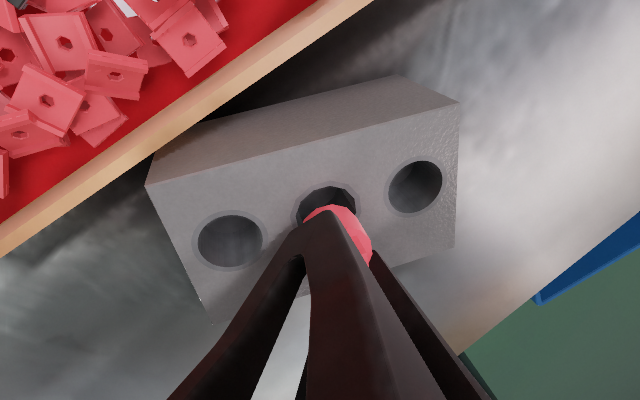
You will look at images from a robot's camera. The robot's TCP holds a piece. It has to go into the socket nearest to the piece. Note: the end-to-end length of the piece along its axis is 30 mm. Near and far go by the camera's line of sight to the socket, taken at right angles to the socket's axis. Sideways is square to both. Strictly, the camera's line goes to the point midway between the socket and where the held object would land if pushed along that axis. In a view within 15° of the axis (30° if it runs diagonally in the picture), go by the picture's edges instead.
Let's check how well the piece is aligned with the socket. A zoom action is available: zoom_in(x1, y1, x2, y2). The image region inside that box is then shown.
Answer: zoom_in(270, 150, 400, 280)
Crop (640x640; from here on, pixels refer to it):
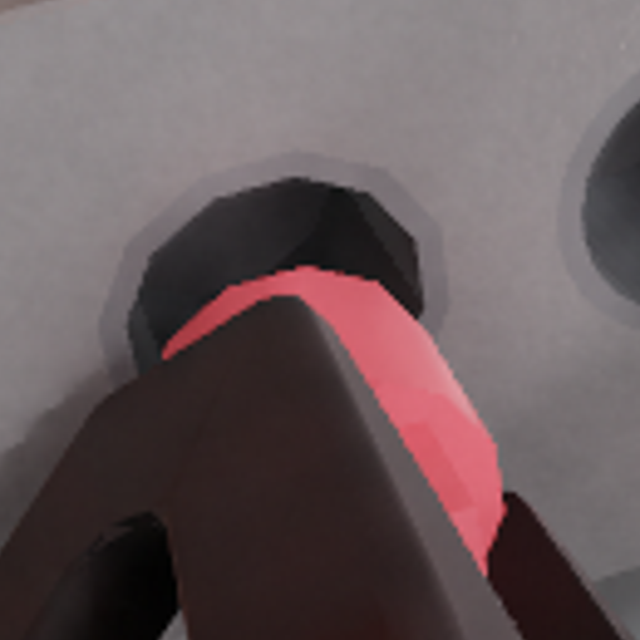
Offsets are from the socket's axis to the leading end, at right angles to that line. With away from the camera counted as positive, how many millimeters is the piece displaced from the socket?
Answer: 3.9 mm
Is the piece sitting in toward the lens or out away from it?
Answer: out
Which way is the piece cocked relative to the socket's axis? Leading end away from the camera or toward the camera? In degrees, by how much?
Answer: Away, 5°
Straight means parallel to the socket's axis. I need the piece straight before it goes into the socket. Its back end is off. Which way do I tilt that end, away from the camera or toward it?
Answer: Away from the camera.
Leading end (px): (288, 393)
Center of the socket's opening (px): (278, 315)
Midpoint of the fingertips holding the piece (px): (321, 454)
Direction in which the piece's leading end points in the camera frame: [-0.21, -0.43, 0.88]
